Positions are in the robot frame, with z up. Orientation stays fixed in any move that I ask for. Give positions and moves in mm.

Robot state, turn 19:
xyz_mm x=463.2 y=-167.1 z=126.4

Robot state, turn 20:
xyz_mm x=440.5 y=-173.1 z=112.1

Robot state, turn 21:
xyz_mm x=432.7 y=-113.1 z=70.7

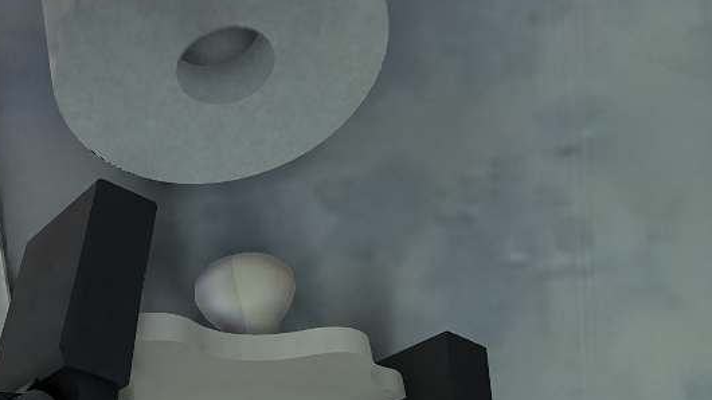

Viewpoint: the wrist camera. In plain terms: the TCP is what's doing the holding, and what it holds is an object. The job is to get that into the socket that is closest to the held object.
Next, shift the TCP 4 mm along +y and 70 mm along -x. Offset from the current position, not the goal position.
x=-70.0 y=4.0 z=0.0
